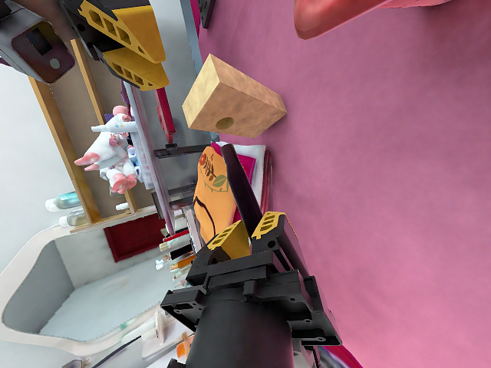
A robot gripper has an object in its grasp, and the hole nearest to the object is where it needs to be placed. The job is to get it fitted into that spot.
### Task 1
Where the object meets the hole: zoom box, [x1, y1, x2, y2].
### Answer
[170, 90, 280, 200]
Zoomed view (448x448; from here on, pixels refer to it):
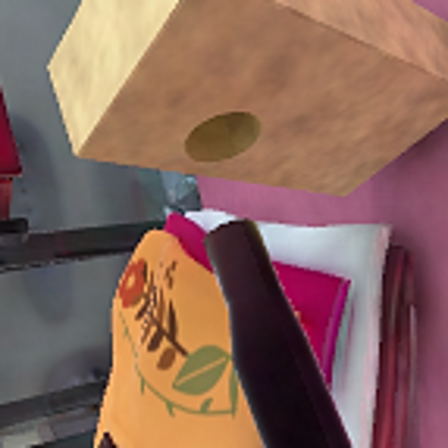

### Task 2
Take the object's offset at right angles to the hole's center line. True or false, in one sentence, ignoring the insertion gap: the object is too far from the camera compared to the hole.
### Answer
True, it is too far from the camera.

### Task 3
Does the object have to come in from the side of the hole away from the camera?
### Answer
Yes

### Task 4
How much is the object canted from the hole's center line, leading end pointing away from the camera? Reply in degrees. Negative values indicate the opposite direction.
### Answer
0

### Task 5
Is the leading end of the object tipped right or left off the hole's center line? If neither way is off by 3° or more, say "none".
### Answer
none

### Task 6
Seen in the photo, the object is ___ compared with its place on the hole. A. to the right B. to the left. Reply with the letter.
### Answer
B
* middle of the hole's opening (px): (223, 138)
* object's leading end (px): (229, 231)
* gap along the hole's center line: 25.3 mm
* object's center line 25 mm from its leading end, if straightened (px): (255, 306)
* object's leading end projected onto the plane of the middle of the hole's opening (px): (204, 158)
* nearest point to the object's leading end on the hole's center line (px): (249, 214)
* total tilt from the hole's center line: 1°
